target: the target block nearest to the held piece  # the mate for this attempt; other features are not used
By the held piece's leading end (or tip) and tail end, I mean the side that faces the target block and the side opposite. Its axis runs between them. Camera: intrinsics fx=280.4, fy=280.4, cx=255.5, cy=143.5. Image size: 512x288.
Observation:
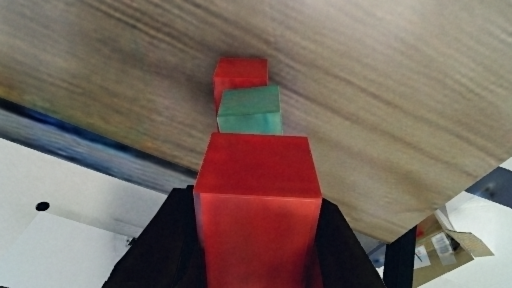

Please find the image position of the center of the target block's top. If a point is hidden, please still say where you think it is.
[255, 163]

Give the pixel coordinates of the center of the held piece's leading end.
[256, 204]

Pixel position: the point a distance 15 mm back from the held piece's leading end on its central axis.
[255, 236]

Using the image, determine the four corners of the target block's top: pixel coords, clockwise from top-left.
[215, 117], [281, 111], [288, 200], [236, 203]

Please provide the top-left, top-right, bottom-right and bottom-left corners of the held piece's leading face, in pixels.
[211, 131], [307, 135], [290, 260], [217, 257]

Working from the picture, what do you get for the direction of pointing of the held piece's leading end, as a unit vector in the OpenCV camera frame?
[0.03, -0.49, 0.87]

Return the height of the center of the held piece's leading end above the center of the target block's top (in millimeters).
41.6

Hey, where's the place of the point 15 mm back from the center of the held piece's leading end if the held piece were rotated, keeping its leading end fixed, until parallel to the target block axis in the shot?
[255, 239]

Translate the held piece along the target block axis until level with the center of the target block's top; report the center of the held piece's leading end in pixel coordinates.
[259, 139]

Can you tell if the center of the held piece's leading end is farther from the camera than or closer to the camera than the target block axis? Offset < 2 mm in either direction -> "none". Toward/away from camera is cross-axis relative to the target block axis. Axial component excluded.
Closer

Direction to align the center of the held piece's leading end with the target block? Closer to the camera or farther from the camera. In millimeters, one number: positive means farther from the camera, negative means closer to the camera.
+15.6

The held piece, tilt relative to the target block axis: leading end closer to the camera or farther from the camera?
Farther

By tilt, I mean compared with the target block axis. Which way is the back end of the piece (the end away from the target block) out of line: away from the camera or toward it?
Toward it

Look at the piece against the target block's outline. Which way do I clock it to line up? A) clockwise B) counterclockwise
B

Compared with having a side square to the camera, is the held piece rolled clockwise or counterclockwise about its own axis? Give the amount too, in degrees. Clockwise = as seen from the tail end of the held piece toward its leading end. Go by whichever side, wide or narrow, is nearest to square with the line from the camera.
0°

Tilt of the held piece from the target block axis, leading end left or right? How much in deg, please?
0°
